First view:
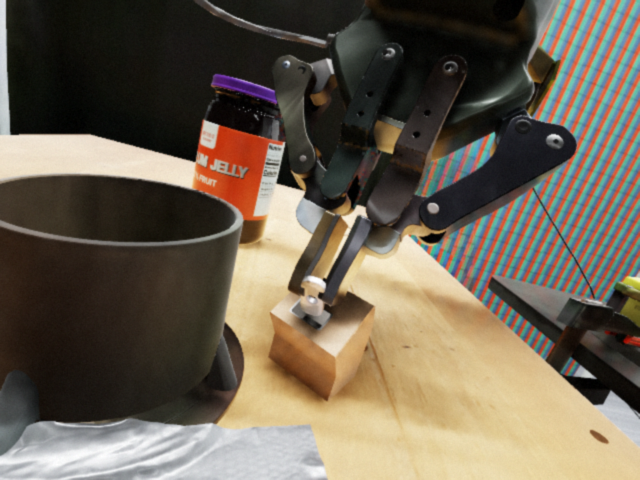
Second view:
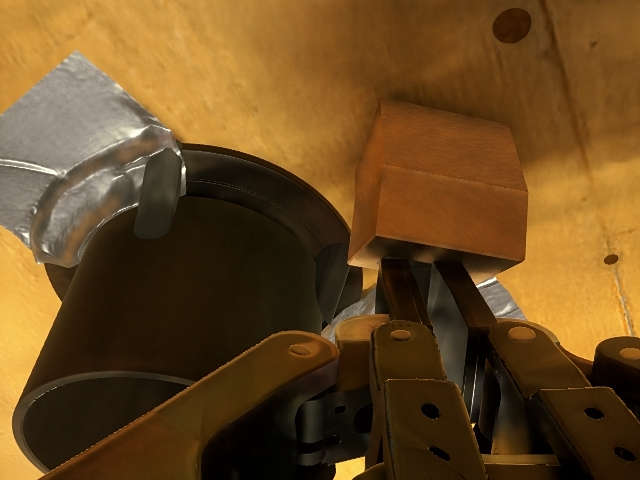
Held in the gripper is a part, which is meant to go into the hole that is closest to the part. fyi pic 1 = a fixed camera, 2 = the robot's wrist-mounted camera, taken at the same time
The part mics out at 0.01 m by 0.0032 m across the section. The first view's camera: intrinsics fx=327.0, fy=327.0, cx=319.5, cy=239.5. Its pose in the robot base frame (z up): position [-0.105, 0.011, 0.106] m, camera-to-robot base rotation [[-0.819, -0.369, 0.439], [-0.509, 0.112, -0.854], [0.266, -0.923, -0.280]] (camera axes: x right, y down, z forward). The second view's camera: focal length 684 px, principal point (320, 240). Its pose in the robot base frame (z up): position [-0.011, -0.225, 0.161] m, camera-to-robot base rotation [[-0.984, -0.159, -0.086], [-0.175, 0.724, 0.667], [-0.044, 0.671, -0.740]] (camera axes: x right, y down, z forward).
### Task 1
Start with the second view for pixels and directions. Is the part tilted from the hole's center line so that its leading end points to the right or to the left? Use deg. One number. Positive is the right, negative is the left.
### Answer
-6

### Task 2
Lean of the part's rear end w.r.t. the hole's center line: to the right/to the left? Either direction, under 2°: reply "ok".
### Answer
right
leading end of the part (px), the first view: (311, 312)
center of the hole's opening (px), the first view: (310, 312)
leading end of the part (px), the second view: (414, 267)

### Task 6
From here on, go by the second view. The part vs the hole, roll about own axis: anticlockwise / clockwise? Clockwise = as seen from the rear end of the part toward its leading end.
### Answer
anticlockwise
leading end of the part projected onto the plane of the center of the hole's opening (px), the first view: (311, 312)
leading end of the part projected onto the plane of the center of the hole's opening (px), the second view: (414, 265)
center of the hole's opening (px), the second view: (412, 265)
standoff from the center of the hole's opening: 0.5 mm
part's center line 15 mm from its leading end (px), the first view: (313, 292)
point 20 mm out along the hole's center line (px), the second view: (405, 342)
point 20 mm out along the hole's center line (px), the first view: (307, 284)
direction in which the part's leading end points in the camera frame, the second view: [0.02, -0.96, 0.28]
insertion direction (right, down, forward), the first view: [0.04, 0.73, 0.69]
